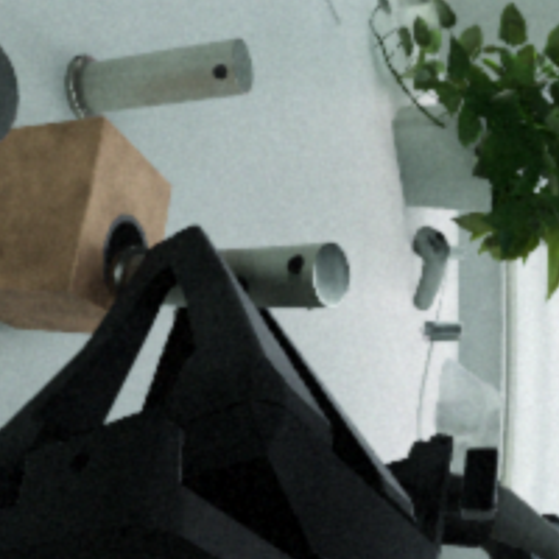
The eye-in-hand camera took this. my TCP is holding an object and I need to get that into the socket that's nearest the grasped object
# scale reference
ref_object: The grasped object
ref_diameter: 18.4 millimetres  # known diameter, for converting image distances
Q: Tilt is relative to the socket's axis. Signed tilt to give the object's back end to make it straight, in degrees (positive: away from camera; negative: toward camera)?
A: +21°
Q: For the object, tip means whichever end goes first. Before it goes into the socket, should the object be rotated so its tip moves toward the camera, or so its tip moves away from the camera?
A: It should be rotated so its tip moves toward the camera.
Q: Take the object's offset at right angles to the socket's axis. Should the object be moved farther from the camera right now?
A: Yes
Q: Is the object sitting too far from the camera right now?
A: No
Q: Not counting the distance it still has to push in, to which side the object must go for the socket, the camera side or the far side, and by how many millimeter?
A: To the far side, 2.7 mm.
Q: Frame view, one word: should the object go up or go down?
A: up
